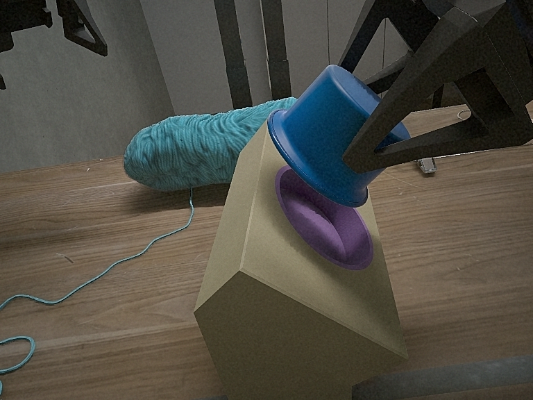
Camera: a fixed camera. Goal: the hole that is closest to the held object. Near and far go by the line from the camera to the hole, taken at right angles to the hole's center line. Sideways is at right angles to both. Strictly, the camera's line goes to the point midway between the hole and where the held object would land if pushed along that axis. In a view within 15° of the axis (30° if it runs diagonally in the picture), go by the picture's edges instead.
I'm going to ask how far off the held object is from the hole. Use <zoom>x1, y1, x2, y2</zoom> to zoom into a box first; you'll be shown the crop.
<zoom>160, 40, 470, 350</zoom>
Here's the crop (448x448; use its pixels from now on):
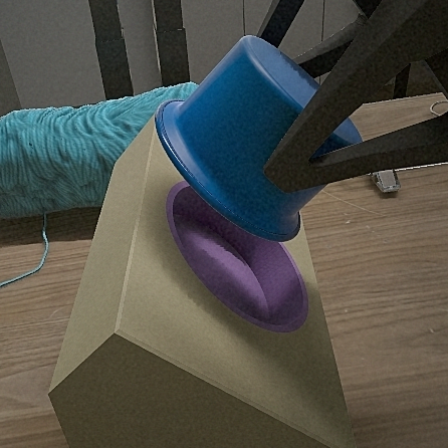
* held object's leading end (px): (228, 169)
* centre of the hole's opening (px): (240, 250)
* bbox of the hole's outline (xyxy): [172, 185, 303, 325]
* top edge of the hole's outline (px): (182, 188)
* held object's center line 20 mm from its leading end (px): (260, 136)
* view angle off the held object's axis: 69 degrees
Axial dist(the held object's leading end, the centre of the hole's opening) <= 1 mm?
no
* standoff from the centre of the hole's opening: 29.8 mm
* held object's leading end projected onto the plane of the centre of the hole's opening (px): (187, 211)
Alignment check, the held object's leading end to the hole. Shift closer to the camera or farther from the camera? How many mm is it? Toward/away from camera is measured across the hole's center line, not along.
12.5 mm farther
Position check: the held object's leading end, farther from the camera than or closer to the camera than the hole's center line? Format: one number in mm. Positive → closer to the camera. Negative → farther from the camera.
+12.5
